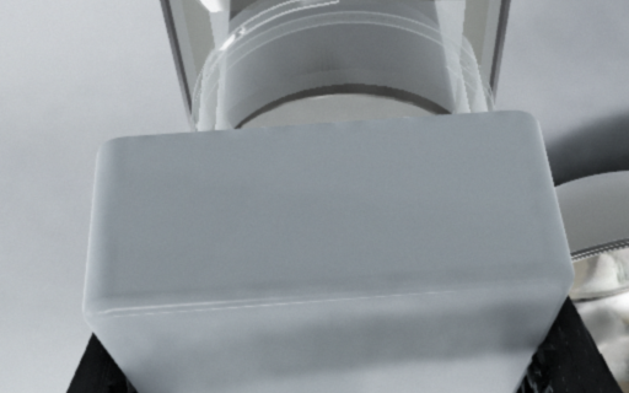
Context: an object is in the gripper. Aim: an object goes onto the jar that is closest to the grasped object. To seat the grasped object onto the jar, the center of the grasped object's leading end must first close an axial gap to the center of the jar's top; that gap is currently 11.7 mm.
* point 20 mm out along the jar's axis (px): (353, 279)
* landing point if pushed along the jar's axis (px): (323, 174)
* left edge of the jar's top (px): (195, 192)
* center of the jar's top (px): (347, 183)
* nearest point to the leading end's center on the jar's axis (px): (350, 237)
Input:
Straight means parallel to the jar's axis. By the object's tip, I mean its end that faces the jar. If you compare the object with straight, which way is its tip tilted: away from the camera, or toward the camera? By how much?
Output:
Toward the camera, 10 degrees
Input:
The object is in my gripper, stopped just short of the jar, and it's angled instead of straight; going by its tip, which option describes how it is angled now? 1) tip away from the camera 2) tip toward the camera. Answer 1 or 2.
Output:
2
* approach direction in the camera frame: [-0.05, -0.76, 0.65]
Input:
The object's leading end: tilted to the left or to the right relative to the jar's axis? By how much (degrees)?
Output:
left, 1°
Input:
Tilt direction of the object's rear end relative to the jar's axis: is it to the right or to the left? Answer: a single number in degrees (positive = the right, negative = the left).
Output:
1
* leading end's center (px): (326, 229)
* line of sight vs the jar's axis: 49°
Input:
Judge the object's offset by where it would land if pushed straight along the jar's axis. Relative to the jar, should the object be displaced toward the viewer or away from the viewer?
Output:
Away from the viewer
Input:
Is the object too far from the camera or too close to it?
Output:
Too close to the camera, by 2.6 mm.
